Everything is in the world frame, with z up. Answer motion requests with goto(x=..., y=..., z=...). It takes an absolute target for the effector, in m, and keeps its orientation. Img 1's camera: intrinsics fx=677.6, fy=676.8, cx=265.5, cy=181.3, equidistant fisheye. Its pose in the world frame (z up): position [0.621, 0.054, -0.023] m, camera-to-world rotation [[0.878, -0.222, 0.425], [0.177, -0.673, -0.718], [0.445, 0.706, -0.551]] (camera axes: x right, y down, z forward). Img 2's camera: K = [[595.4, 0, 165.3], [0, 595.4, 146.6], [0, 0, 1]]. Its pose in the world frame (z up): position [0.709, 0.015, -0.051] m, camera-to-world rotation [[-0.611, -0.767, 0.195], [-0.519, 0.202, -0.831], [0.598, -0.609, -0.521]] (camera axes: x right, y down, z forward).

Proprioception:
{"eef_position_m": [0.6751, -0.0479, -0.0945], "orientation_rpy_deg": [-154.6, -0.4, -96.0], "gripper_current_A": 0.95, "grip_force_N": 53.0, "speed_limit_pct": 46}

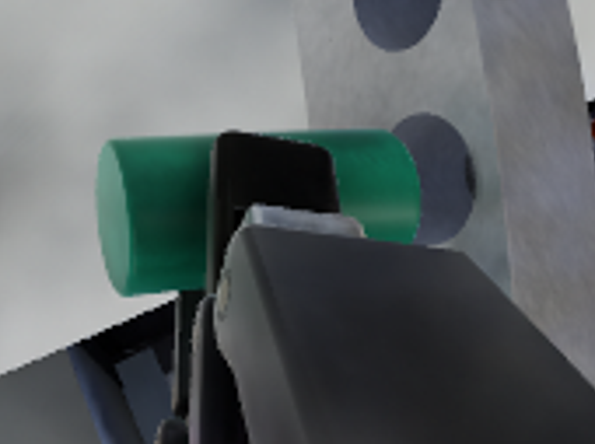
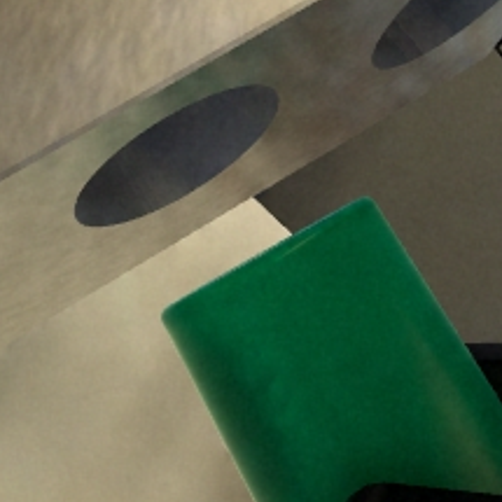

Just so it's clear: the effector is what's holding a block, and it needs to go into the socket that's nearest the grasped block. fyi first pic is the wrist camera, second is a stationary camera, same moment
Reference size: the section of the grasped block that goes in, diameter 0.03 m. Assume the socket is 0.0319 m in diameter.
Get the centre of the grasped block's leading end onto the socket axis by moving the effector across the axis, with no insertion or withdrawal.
goto(x=0.6751, y=-0.0479, z=-0.0975)

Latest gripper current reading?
0.95 A
